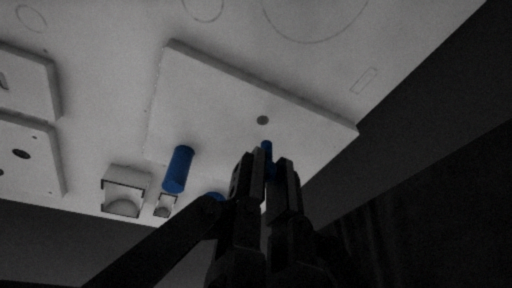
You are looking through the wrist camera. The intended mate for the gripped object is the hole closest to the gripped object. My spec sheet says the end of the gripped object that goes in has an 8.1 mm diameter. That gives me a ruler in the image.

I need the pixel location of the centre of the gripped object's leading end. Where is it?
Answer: x=266, y=143
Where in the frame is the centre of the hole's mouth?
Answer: x=262, y=120
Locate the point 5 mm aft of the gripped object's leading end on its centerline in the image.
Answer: x=266, y=148
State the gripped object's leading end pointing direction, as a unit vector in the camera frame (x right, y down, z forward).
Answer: [0.04, -0.70, 0.71]
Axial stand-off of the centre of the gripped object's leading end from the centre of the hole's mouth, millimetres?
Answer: 18.1 mm
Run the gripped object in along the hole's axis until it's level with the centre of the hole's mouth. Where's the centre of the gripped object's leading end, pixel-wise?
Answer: x=265, y=127
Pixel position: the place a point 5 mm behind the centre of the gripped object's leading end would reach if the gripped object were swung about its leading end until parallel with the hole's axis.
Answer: x=266, y=148
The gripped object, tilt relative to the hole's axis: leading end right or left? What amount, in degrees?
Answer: Hard to tell from this view: probably between 22 degrees left and 8 degrees right. I'd look again from closer, or from another side.
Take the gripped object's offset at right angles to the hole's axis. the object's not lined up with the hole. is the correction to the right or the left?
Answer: to the left
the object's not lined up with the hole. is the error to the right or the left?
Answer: to the right
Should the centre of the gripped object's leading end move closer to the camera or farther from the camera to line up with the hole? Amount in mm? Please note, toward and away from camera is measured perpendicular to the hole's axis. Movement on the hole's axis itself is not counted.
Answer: 6.4 mm closer
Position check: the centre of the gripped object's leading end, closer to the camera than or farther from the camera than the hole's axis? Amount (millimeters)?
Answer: 6.4 mm farther
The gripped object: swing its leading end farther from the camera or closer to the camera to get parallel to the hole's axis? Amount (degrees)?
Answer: Hard to tell from this view: somewhere between 13 degrees closer and 22 degrees farther. A closer look or another angle would help.
